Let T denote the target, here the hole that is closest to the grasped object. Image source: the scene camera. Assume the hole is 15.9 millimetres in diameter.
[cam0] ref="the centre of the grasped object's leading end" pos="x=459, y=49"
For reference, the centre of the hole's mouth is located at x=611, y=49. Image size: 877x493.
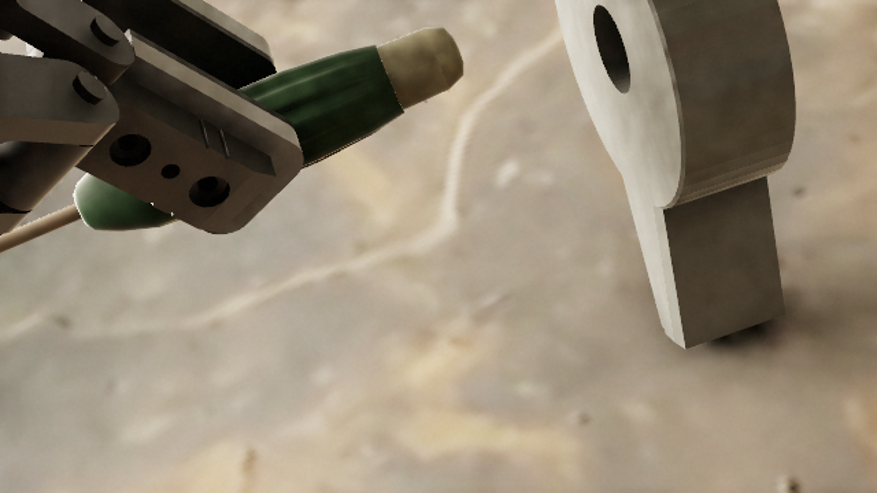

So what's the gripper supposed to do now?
Tilt the grasped object's rear end 5.4 degrees toward the top of the picture and 11.9 degrees to the near side, pivoting on its leading end. Shift the grasped object 8 mm toward the bottom of the picture and 5 mm to the far side. Then push it straight in.
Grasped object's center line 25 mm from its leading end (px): x=320, y=108
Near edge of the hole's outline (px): x=624, y=45
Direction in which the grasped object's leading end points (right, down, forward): [0.92, -0.39, -0.03]
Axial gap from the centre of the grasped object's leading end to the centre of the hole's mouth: 26 mm
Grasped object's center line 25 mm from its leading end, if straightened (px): x=317, y=93
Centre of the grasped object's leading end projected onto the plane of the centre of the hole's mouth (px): x=605, y=3
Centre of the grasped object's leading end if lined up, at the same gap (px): x=467, y=95
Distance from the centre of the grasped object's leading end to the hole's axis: 9 mm
